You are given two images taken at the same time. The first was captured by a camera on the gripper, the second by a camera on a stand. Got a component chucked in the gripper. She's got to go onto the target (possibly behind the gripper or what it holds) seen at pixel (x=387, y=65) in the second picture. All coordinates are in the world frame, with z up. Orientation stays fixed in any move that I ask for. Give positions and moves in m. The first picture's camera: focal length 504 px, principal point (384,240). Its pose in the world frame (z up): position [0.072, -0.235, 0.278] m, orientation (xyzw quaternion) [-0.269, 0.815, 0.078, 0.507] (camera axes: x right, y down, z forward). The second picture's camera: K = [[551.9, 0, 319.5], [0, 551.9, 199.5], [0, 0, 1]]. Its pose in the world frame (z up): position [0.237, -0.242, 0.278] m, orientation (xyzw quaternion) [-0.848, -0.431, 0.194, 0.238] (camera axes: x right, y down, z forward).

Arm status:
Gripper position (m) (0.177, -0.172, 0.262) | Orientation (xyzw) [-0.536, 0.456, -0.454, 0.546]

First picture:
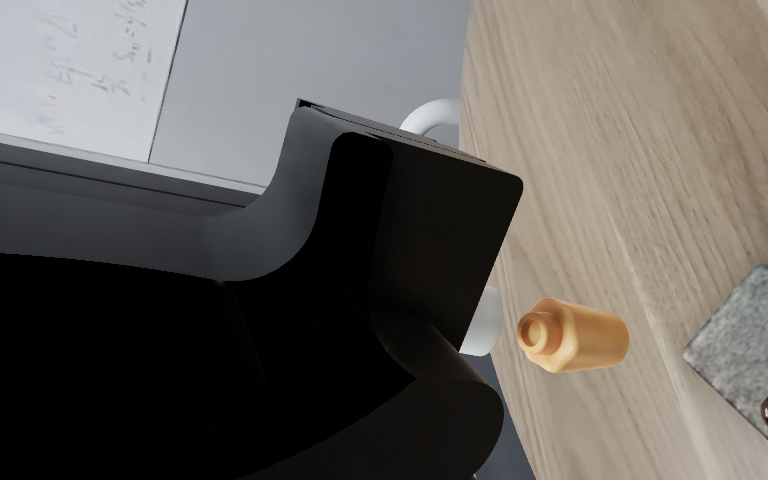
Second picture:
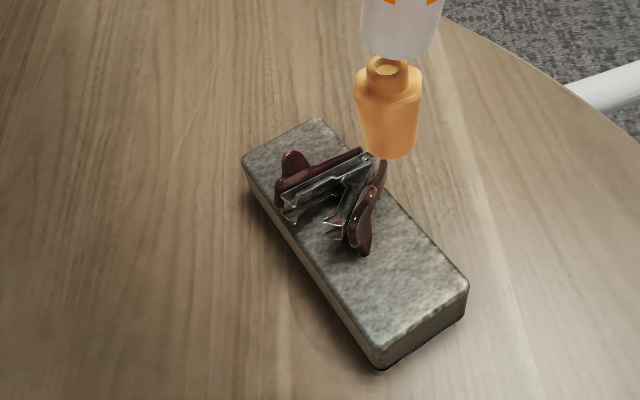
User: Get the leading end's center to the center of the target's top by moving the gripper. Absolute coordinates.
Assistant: (0.173, -0.172, 0.249)
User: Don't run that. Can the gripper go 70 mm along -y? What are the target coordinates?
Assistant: (0.177, -0.242, 0.262)
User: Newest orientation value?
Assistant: [-0.536, 0.456, -0.454, 0.546]
